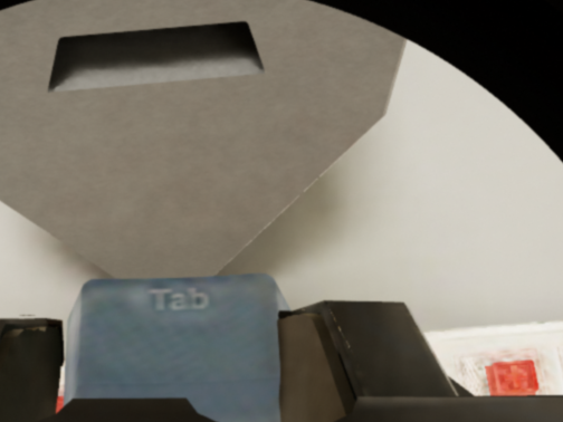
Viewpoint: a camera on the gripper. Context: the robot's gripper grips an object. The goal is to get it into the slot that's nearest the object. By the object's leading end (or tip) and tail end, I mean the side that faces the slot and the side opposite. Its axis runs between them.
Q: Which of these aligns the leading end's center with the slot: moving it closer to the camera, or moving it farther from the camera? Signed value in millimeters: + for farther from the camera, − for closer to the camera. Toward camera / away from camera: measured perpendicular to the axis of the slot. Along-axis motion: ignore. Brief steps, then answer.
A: Leading end at (178, 290), slot at (155, 57)
Gap along the axis ≈ 33.1 mm
Pushed straight in, it lands at (155, 67)
Its miss has a component of 10.2 px farther from the camera
Scale that way ≈ 4.64 px/mm
Offset = 10.2 / 4.64 = 2.2 mm
So: -2.2
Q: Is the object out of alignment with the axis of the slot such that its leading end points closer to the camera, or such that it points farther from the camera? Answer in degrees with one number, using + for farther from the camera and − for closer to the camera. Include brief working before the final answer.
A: Leading end at (178, 290)
10 mm back along its center line: (181, 362)
If it were straight, that would be at (186, 368)
The difference has a component of 5.1 px closer to the camera
At about 3.01 px/mm, that's 5.1 / 3.01 = 1.7 mm
Its tail end leans asin(1.7 / 10) = 10° that way, so its leading end points farther from the camera
So: 10
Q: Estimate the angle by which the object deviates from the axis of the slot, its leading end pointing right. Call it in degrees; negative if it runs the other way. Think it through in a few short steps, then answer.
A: Leading end at (178, 290)
10 mm back along its center line: (181, 362)
If it were straight, that would be at (186, 368)
The difference has a component of 5.0 px left
At about 8.65 px/mm, that's 5.0 / 8.65 = 0.6 mm
Its tail end leans asin(0.6 / 10) = 3° that way, so its leading end points right
So: 3
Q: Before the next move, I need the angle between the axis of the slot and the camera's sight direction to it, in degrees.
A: 53
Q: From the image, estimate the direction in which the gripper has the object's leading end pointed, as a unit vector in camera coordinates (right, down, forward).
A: [-0.03, -0.82, 0.57]
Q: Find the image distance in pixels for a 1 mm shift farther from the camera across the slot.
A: 4.7
